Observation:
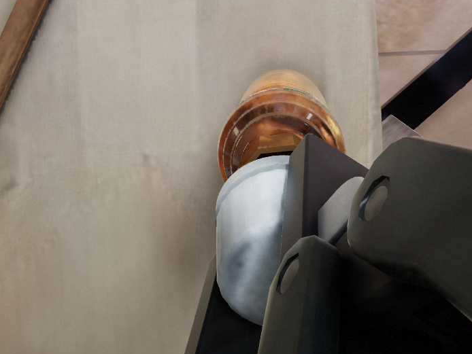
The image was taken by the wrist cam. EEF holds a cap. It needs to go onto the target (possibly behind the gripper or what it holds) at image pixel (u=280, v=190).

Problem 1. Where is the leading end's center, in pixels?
[280, 209]

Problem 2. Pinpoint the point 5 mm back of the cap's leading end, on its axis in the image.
[282, 225]

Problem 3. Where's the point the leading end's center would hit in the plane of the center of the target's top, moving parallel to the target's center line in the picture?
[280, 190]

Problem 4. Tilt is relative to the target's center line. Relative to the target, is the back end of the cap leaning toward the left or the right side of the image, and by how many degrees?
Toward the right side, 4 degrees

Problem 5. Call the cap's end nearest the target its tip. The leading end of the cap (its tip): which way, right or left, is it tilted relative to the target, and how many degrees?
Left, 4°

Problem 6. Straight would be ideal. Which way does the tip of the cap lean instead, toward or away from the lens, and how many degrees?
Toward the lens, 21°

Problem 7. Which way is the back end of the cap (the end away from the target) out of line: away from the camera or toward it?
Away from the camera
